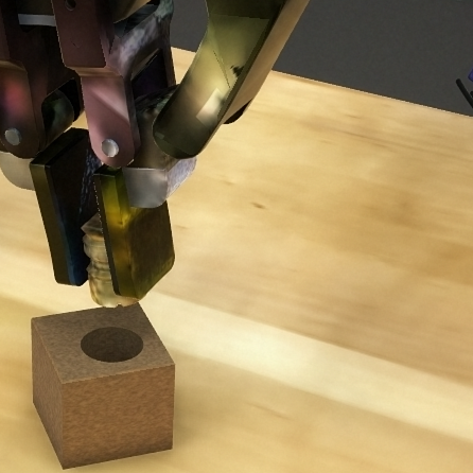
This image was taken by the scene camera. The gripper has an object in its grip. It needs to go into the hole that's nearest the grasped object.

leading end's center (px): (120, 295)
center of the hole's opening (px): (112, 344)
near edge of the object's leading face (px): (120, 310)
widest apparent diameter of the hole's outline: 63 px
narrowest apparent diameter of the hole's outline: 35 px
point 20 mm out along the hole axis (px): (112, 280)
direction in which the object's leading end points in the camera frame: [0.12, 0.86, 0.50]
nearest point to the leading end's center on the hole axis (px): (112, 305)
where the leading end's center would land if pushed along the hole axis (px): (120, 334)
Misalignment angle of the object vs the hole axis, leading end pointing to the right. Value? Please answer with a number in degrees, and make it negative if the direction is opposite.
+9
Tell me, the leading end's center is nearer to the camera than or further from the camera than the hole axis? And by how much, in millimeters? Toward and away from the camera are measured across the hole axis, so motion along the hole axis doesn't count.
further, 5 mm
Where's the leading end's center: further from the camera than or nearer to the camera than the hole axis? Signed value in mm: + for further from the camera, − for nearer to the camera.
+5
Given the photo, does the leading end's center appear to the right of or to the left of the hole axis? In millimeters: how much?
right, 2 mm
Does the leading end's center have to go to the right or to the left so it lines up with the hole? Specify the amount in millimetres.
left, 2 mm
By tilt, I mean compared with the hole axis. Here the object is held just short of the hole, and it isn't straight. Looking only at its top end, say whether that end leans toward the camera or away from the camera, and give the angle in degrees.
Away from the camera, 3°
